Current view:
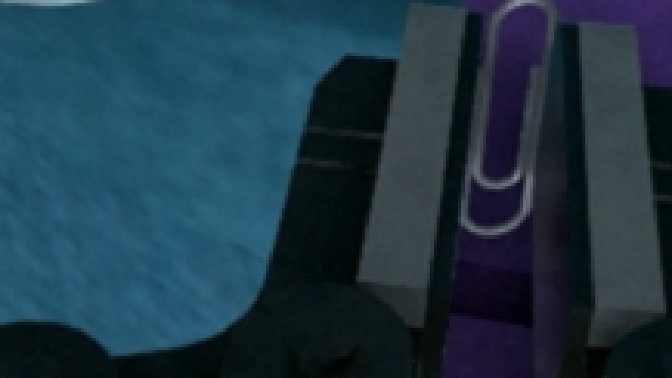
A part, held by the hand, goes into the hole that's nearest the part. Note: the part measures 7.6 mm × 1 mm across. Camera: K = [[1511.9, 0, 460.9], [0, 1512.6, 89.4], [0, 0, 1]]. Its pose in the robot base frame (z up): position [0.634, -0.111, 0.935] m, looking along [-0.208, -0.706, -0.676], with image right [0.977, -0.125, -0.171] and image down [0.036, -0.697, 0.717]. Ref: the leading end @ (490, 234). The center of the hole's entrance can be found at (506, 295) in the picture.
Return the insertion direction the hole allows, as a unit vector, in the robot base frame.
[-0.19, -0.98, 0.00]
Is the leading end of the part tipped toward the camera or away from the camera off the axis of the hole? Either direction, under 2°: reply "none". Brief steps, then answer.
Leading end at (490, 234)
20 mm back along its center line: (512, 75)
If it were straight, that would be at (507, 101)
The difference has a component of 29.6 px away from the camera
At about 7.9 px/mm, that's 29.6 / 7.9 = 3.7 mm
Its rear end leans asin(3.7 / 20) = 11° that way, so its leading end points toward the camera
=> toward
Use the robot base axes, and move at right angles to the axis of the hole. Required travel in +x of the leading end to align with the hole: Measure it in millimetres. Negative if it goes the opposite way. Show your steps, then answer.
Move right ≈ 2.4 mm, along [0.98, -0.19, -0.04]
Move away from the camera ≈ -6.6 mm, along [-0.04, 0.01, -1.00]
x: 2.4 × 0.98 + -6.6 × -0.04 = 2.6 mm
=> +2.6
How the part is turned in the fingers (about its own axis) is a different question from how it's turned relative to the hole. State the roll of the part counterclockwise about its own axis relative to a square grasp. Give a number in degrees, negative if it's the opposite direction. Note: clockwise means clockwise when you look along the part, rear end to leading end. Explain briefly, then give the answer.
Across its leading end, its midline runs from (461, 236) to (519, 232)
Square in the fingers, that would run from (461, 231) to (520, 237)
So it's rolled about 15° counterclockwise
=> +15
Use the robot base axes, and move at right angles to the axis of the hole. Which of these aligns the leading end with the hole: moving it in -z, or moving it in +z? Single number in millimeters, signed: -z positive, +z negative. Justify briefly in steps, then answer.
Move right ≈ 2.4 mm, along [0.98, -0.19, -0.04]
Move away from the camera ≈ -6.6 mm, along [-0.04, 0.01, -1.00]
z: 2.4 × -0.04 + -6.6 × -1.0 = 6.5 mm
=> -6.5
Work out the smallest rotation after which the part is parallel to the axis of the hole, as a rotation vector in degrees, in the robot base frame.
[11, -2, 0]
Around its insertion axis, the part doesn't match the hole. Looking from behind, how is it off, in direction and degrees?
Counter-clockwise by 20°
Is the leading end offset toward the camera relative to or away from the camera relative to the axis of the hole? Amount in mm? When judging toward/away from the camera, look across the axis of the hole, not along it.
6.6 mm away
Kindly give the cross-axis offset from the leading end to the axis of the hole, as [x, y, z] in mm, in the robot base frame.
[2.7, -0.5, 6.5]
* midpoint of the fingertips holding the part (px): (507, 143)
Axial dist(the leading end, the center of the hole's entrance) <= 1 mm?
yes
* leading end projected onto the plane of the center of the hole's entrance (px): (490, 239)
